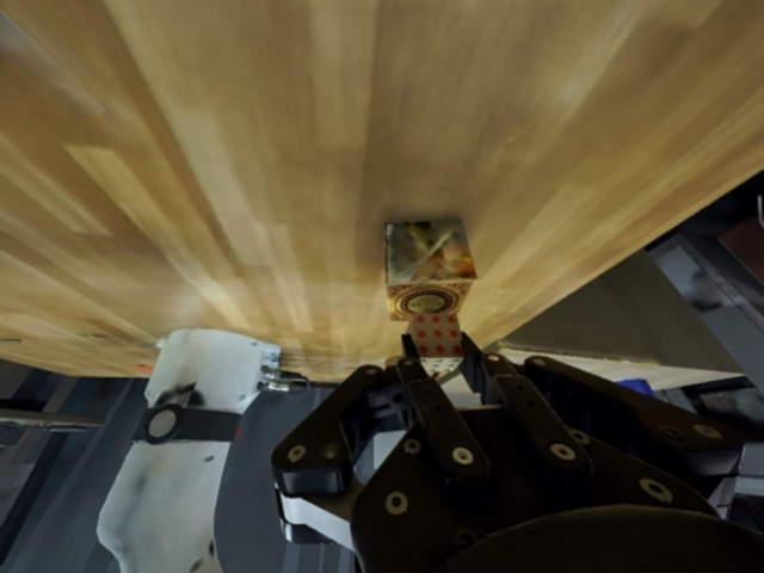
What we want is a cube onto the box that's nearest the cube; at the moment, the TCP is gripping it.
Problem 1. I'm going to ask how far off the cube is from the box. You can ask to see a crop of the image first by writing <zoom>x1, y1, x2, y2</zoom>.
<zoom>350, 210, 530, 390</zoom>
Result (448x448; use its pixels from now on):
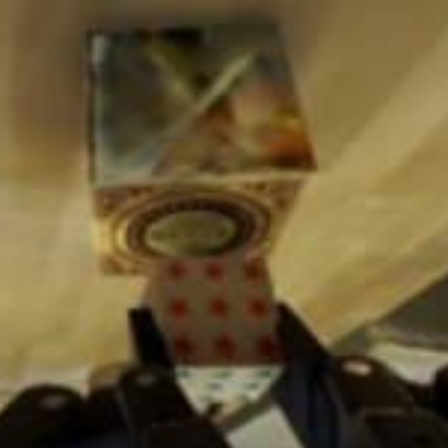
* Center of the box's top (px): (189, 233)
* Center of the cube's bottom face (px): (198, 280)
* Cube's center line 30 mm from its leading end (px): (213, 386)
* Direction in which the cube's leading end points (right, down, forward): [-0.02, -0.82, 0.57]
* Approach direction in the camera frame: [-0.01, -0.84, 0.55]
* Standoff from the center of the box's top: 15.2 mm
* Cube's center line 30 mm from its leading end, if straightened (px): (212, 387)
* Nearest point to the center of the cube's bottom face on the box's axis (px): (195, 280)
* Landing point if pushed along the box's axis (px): (192, 233)

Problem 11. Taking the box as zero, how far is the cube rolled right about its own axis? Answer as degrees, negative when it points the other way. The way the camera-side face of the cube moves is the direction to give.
7.1

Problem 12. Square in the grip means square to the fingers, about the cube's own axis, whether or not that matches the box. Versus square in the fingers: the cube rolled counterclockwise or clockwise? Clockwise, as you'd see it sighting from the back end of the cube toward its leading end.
Clockwise

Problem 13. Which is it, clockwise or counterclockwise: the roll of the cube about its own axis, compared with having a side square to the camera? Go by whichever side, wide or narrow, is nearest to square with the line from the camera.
Clockwise
